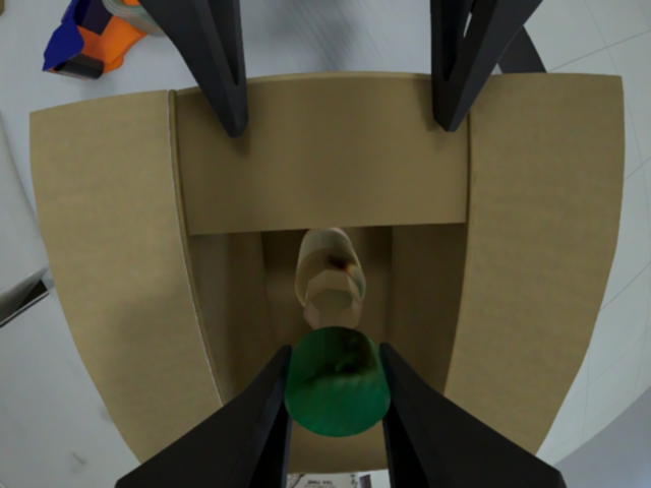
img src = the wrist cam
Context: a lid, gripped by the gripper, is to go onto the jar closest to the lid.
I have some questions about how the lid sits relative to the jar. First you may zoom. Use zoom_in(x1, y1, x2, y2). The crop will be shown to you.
zoom_in(200, 250, 410, 460)
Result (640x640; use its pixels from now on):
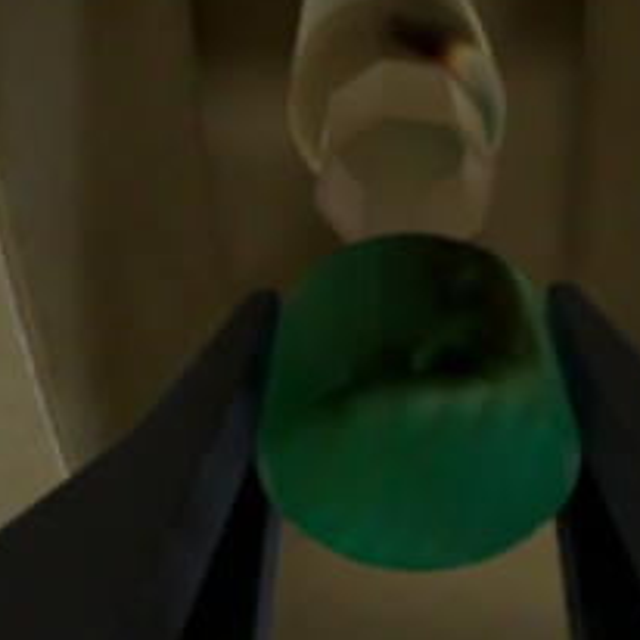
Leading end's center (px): (412, 348)
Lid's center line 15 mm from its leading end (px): (414, 429)
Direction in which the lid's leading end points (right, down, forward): [0.02, -0.23, 0.97]
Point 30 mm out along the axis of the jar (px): (413, 311)
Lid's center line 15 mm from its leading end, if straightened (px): (418, 435)
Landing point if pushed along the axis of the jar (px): (404, 208)
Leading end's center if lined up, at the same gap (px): (414, 326)
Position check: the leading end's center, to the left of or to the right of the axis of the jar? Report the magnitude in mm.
0.3 mm left
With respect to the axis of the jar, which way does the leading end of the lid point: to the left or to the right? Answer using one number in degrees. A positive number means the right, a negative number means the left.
+1.3
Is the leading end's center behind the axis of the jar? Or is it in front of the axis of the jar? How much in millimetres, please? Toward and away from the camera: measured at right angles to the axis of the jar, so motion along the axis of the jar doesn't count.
3.2 mm behind
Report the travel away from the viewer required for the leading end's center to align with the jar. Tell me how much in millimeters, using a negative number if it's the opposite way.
-3.2
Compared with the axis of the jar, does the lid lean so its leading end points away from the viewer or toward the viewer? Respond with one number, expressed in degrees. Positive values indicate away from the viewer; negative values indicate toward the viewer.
+3.3
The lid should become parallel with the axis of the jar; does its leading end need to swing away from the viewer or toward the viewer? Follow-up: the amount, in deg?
3.3° toward
